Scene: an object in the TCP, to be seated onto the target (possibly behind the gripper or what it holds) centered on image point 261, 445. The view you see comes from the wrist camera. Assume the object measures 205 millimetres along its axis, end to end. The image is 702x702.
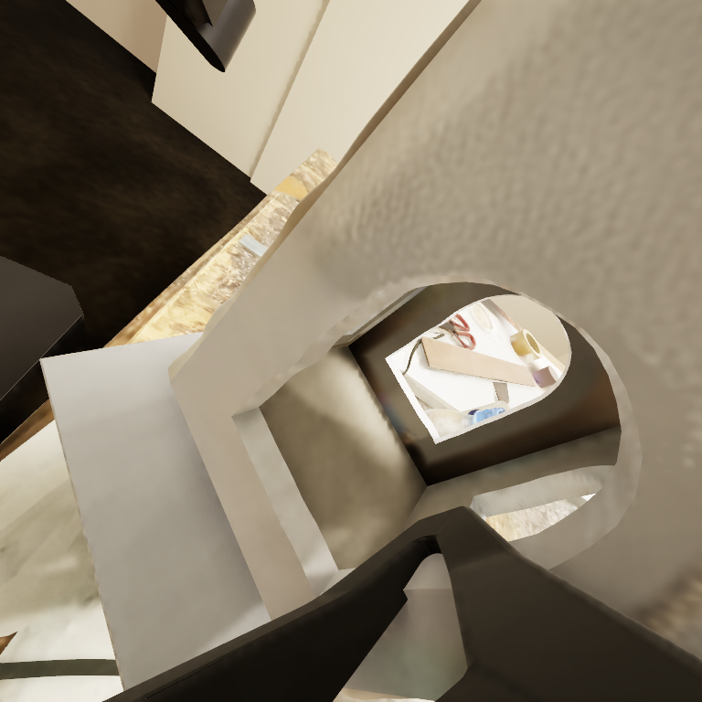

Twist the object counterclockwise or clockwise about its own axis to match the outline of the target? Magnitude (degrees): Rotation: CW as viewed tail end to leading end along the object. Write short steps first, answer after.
Across its leading end, its midline runs from (280, 342) to (396, 566)
Matched to the target, that would run from (281, 342) to (395, 567)
So it's rolled about 1° counterclockwise
Answer: Clockwise, 1 degree
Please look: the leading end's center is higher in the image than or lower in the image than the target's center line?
Lower
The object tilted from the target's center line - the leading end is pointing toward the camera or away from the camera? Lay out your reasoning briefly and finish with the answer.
Leading end at (334, 445)
50 mm back along its center line: (431, 397)
If it were straight, that would be at (421, 410)
The difference has a component of 17.7 px away from the camera
At about 1.77 px/mm, that's 17.7 / 1.77 = 10.0 mm
Its tail end leans asin(10.0 / 50) = 12° that way, so its leading end points toward the camera
Answer: Toward
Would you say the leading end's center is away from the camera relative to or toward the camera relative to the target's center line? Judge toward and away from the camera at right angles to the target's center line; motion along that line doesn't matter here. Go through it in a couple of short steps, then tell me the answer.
Leading end at (334, 445), target at (261, 445)
Gap along the axis ≈ 24.9 mm
Pushed straight on, it lands at (306, 457)
Its miss has a component of 37.1 px away from the camera
Scale that way ≈ 2.0 px/mm
Offset = 37.1 / 2.0 = 18.6 mm
Answer: Away
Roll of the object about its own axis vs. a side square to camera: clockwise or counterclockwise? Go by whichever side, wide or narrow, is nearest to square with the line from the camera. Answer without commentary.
Counterclockwise
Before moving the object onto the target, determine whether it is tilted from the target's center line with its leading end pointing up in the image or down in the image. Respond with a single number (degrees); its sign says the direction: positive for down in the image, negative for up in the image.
2
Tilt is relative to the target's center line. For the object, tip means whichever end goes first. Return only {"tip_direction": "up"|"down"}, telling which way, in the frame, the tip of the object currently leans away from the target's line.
{"tip_direction": "down"}
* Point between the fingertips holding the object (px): (478, 579)
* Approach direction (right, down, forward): [-0.59, 0.45, 0.67]
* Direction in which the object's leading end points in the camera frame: [-0.70, 0.50, 0.51]
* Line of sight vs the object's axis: 47 degrees
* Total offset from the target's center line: 23.1 mm
